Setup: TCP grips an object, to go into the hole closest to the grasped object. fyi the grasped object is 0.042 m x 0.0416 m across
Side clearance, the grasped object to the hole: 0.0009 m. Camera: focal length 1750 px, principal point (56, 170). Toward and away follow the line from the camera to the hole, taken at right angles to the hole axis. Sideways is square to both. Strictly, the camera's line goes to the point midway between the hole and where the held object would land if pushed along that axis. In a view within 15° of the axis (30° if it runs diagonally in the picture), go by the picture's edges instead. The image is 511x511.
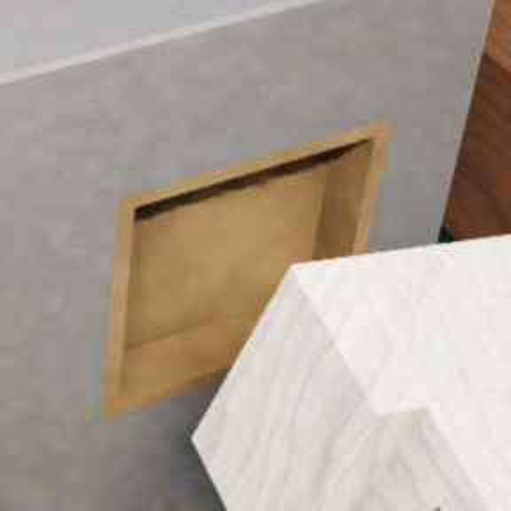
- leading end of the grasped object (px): (352, 336)
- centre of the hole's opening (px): (243, 273)
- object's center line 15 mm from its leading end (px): (400, 417)
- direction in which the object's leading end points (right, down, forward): [-0.37, -0.73, 0.58]
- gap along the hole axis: 25.1 mm
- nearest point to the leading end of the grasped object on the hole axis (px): (326, 376)
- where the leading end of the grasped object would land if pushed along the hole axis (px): (267, 234)

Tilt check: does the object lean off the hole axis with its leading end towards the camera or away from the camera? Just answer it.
towards

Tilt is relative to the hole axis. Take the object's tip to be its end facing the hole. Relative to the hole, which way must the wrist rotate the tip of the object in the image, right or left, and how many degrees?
Left, 8 degrees

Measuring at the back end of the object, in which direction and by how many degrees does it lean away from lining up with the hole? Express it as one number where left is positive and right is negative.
+8°

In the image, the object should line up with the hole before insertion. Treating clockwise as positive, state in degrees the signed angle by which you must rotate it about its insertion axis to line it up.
-11°

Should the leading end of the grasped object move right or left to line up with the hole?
left

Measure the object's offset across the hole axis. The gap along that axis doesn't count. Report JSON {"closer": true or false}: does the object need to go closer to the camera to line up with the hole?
{"closer": false}

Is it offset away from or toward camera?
Toward
